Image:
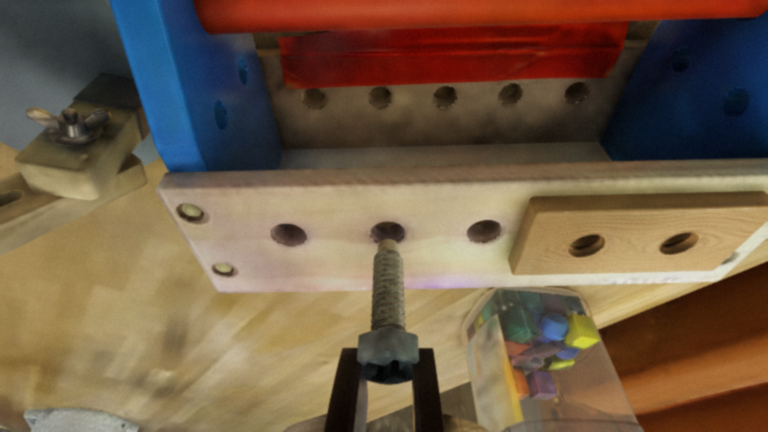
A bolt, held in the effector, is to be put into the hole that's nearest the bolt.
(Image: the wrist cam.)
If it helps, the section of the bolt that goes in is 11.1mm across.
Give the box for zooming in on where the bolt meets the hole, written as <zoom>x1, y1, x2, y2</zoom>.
<zoom>300, 210, 470, 380</zoom>
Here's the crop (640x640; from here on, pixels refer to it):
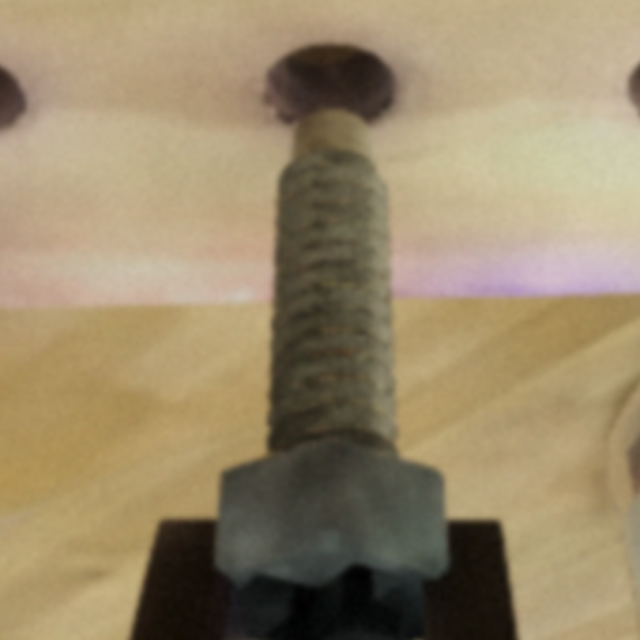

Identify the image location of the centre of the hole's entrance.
[329, 89]

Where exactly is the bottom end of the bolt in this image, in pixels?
[332, 133]

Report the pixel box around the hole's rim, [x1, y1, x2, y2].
[264, 45, 393, 130]

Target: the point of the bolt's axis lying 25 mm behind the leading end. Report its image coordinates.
[331, 332]

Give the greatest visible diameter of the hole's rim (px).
129

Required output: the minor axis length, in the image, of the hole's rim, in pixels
84

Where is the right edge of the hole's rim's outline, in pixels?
[394, 87]

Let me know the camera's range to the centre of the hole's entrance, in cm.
15.5 cm

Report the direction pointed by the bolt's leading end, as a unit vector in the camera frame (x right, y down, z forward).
[0.01, -0.68, 0.74]

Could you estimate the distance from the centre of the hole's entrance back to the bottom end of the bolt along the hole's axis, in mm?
7.5

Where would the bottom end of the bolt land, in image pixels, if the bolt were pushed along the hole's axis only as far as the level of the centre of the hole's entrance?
[330, 80]

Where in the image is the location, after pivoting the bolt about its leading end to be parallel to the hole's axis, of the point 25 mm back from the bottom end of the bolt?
[339, 343]

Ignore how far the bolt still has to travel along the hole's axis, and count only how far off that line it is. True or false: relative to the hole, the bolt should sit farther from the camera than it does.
True

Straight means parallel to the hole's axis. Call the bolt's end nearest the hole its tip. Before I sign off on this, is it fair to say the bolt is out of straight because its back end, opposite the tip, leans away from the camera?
No

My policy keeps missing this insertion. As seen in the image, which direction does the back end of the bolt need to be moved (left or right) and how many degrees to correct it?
Right, 2 degrees

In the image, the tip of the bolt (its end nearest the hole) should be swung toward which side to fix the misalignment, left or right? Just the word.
left

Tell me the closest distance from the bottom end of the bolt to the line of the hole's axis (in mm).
1.5
